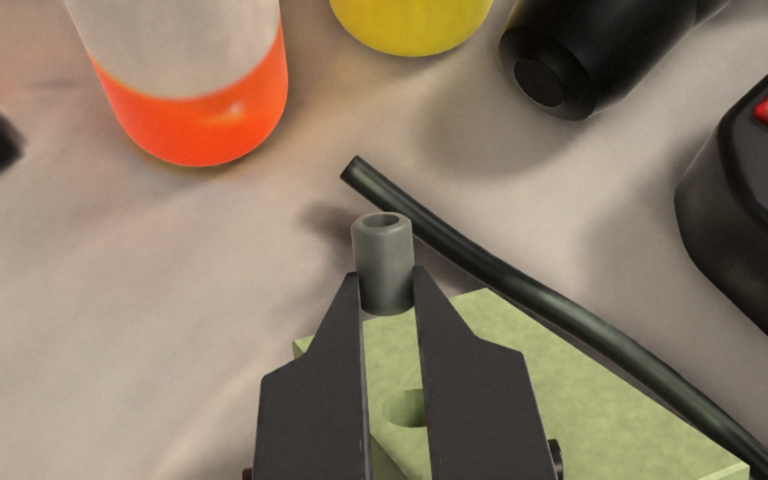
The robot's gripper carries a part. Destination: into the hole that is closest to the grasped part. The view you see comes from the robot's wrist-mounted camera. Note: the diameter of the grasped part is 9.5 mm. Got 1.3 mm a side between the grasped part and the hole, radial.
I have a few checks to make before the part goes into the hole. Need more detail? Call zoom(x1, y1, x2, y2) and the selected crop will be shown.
zoom(250, 180, 550, 480)
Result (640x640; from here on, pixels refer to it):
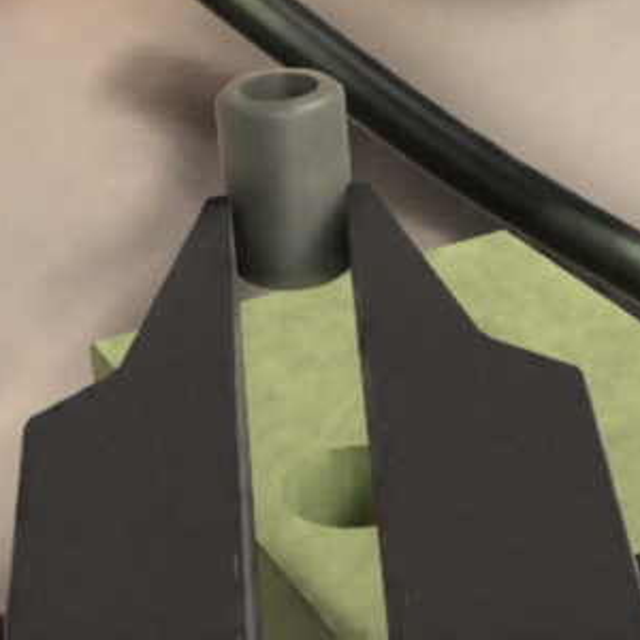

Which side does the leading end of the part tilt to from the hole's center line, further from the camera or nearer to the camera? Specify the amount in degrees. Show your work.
If it were straight, the part would be seen about 64° from end-on
It's seen about 65° from end-on
Its back end leans 65 - 64 = 1° further from the camera, so its leading end points nearer to the camera
=> 1° nearer

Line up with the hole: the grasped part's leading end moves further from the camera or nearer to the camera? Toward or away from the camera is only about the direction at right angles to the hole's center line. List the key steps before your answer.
Leading end at (294, 267), hole at (355, 485)
Gap along the axis ≈ 18.7 mm
Pushed straight in, it lands at (312, 477)
Its miss has a component of 11.4 px further from the camera
Scale that way ≈ 6.73 px/mm
Offset = 11.4 / 6.73 = 1.7 mm
=> nearer
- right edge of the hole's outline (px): (432, 479)
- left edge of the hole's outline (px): (279, 491)
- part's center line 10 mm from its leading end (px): (283, 145)
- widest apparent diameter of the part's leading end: 125 px
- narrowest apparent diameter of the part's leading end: 53 px
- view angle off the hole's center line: 58°
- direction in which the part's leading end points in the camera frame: [0.08, 0.93, 0.35]
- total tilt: 1°
